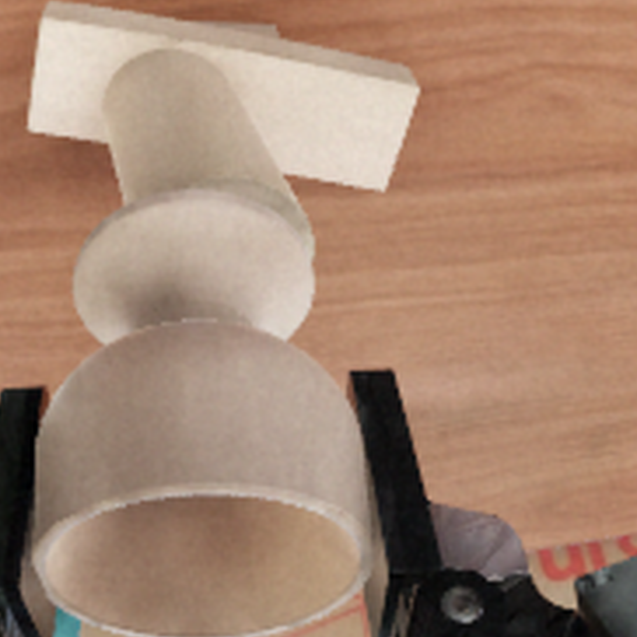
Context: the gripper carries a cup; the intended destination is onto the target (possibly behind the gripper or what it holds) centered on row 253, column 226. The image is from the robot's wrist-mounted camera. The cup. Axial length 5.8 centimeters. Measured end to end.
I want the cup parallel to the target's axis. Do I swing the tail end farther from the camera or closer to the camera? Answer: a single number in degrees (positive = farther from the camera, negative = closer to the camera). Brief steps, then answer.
If it were straight, the cup would be seen about 35° from end-on
It's seen about 44° from end-on
Its tail end leans 44 - 35 = 9° farther from the camera, so its leading end points closer to the camera
So: -9
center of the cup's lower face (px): (193, 277)
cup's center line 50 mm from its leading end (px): (201, 529)
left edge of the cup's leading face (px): (76, 283)
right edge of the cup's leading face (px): (311, 271)
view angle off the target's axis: 34°
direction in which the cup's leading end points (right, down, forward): [-0.03, -0.71, 0.70]
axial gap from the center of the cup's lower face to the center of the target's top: 5.1 mm
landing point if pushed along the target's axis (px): (192, 261)
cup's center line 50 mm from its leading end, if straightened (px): (199, 496)
